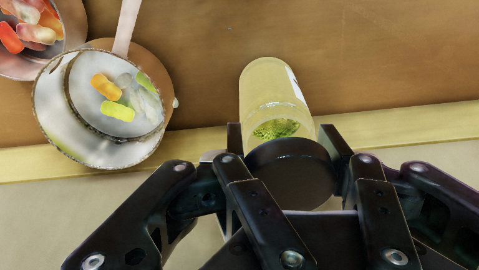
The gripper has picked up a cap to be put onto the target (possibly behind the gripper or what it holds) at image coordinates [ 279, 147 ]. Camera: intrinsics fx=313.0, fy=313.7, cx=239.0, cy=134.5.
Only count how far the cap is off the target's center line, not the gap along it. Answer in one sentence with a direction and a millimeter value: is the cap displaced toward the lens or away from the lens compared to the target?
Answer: It is displaced 2.9 mm away from the lens.
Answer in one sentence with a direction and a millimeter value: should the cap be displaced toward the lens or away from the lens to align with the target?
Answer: It should be displaced 2.9 mm toward the lens.
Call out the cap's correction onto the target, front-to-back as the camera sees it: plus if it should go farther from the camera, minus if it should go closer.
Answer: -2.9 mm
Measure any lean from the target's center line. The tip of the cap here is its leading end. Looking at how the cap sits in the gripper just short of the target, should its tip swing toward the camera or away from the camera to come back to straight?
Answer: Its tip should swing 10.6° away from the camera.
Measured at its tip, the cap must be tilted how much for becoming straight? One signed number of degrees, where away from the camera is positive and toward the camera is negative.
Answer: +10.6°
